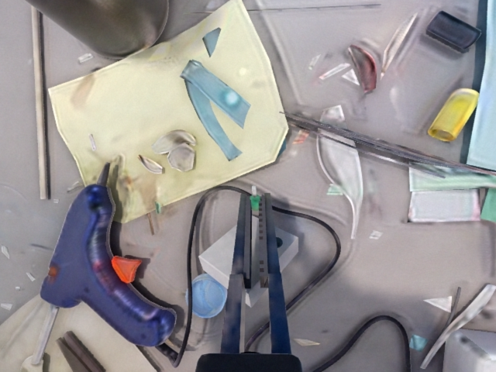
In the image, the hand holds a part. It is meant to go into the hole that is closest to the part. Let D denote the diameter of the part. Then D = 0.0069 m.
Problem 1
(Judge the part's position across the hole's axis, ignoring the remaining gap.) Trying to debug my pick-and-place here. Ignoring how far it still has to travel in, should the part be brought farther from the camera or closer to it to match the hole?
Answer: Closer
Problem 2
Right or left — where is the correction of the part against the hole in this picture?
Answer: Right
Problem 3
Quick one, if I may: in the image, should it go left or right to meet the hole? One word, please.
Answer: right
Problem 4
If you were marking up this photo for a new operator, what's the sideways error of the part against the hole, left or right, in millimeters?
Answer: Left, 9.7 mm
